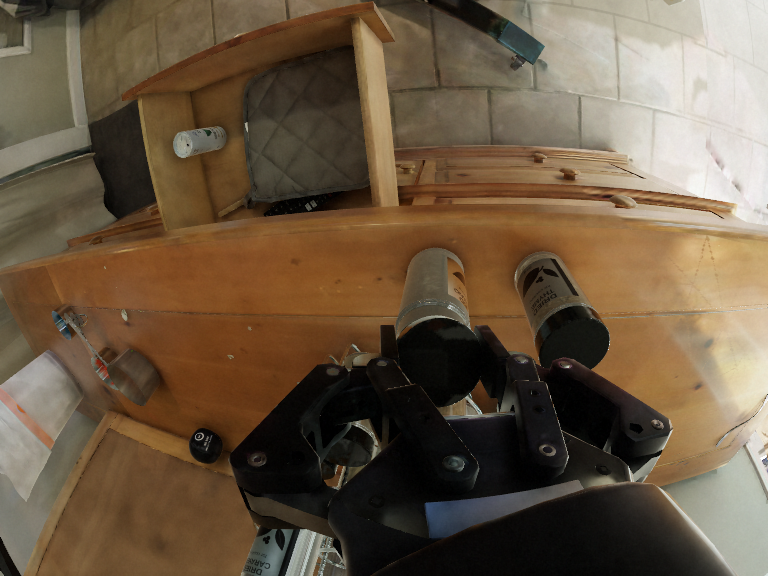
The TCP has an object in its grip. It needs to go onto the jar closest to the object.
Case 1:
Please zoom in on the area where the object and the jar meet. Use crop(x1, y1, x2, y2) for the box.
crop(370, 290, 510, 430)
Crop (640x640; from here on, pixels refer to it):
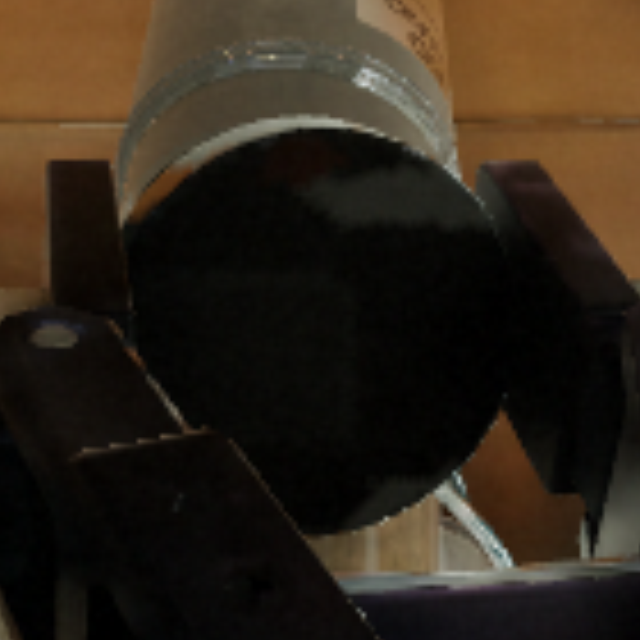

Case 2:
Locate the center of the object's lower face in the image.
(297, 314)

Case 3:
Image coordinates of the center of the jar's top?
(281, 259)

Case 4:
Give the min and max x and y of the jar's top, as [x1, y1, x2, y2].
[113, 120, 450, 380]

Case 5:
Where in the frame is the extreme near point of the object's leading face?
(287, 116)

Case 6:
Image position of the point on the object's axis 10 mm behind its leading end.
(314, 334)

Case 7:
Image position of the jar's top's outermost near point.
(288, 120)

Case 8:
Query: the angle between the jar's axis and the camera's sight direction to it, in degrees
40°

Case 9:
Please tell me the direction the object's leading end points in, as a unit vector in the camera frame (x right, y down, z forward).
[-0.03, 0.00, 1.00]

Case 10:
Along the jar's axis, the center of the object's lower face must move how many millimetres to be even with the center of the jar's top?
12 mm

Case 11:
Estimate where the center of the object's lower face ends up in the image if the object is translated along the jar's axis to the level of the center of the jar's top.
(301, 243)

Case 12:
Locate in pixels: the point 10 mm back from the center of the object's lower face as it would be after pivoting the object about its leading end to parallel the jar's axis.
(293, 377)

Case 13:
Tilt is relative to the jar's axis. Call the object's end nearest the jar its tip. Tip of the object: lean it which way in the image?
Right

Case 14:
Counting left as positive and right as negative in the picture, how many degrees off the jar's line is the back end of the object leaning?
-11°

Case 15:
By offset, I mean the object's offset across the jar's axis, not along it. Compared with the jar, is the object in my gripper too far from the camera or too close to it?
It's too close to the camera.

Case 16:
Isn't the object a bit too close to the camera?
Yes

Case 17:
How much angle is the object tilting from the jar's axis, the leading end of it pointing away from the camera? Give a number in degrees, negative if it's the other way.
30

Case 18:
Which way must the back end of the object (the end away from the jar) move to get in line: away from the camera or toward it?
Away from the camera

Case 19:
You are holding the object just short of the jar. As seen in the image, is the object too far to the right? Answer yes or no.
Yes

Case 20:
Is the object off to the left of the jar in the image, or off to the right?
It's off to the right.

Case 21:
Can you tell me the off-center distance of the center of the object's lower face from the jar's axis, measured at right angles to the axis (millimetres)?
3 mm

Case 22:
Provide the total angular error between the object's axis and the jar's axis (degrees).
32°
